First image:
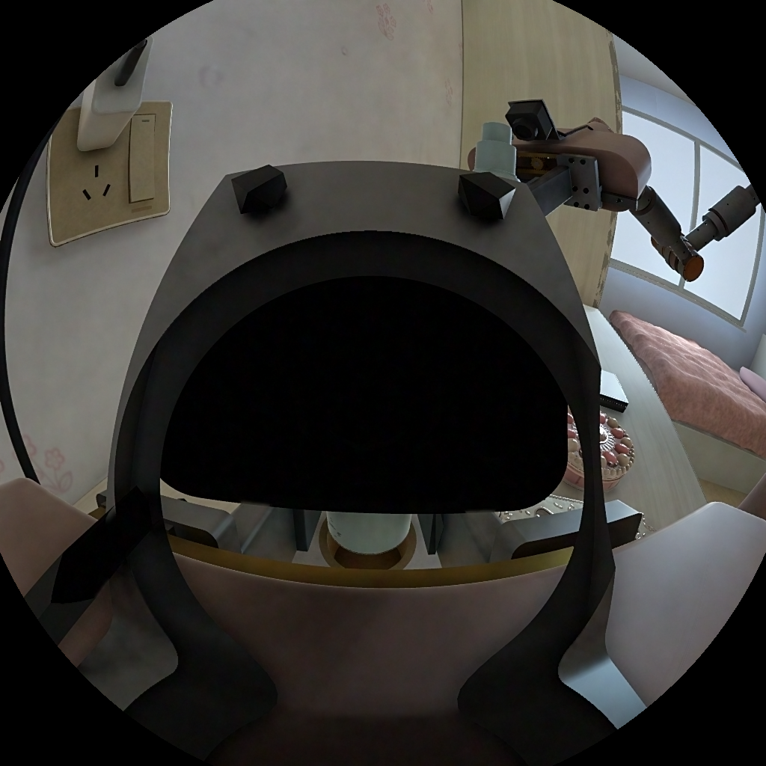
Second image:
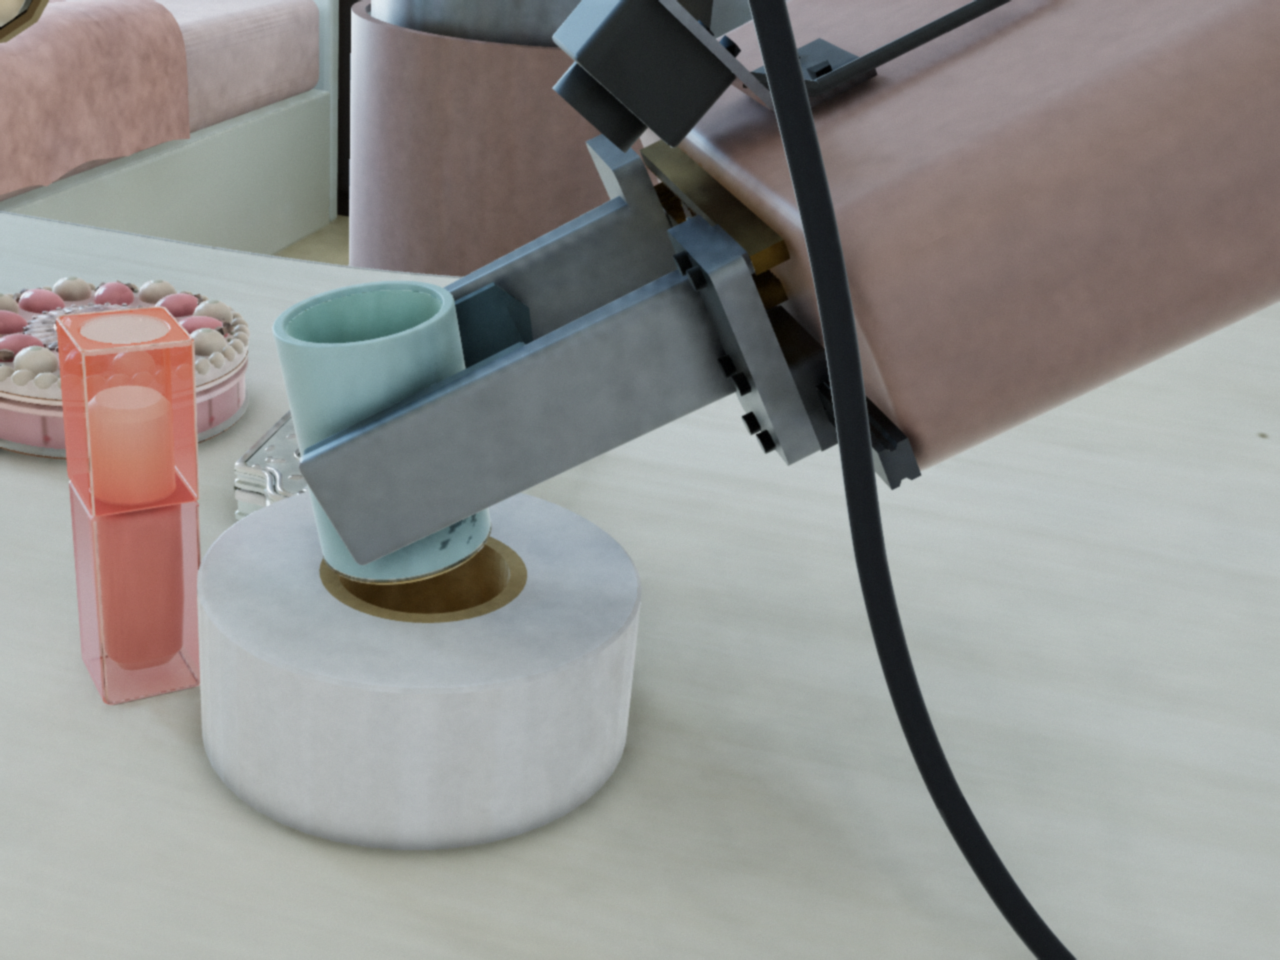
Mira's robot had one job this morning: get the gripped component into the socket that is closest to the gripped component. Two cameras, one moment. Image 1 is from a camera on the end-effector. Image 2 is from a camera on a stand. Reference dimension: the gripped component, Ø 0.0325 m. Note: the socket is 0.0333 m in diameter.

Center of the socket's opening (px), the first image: (367, 537)
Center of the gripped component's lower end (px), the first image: (368, 524)
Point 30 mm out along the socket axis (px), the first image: (367, 497)
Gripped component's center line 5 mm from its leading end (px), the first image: (369, 516)
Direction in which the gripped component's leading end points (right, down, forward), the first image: [-0.04, 0.93, 0.36]
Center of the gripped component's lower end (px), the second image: (408, 543)
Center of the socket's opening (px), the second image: (424, 570)
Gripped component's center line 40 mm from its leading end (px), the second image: (371, 351)
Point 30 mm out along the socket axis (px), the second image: (429, 428)
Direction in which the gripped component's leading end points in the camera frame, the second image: [0.10, 0.88, 0.46]
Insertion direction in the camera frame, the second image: [-0.09, 0.90, 0.42]
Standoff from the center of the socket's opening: 5.8 mm
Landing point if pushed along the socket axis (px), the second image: (407, 569)
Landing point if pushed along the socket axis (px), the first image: (368, 530)

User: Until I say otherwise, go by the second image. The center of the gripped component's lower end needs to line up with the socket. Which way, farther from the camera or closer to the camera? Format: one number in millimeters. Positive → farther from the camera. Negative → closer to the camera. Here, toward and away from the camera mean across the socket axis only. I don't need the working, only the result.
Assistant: 0.0

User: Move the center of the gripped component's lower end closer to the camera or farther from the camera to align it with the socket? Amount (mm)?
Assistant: 0.0 mm

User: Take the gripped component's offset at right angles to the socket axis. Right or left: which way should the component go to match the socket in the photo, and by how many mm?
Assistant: Right, 3.2 mm

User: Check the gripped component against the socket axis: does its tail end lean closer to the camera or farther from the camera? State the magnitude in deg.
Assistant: Closer, 1.1°

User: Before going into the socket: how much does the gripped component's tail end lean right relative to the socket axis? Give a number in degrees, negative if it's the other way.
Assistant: -11.2

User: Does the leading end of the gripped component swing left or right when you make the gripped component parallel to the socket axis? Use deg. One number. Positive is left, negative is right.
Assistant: 11.2

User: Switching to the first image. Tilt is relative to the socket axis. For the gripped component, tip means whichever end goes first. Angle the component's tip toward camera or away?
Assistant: away

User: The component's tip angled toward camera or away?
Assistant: toward
